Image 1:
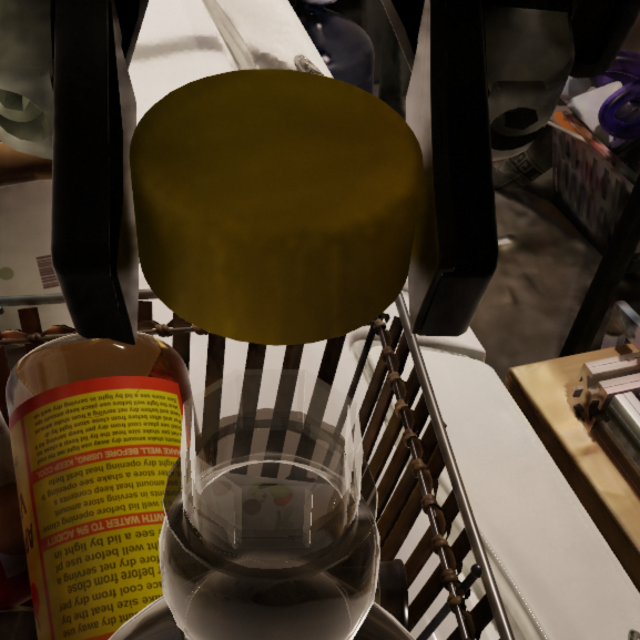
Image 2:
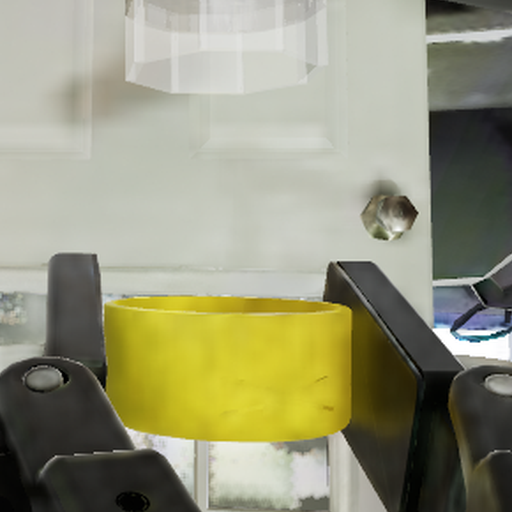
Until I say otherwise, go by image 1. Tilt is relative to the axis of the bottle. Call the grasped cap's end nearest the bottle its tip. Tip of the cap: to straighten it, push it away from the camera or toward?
Toward
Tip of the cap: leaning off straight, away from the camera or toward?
Away
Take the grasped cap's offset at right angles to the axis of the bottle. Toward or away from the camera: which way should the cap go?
Away from the camera
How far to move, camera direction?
1.6 mm away from the camera.
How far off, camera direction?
1.6 mm too close to the camera.
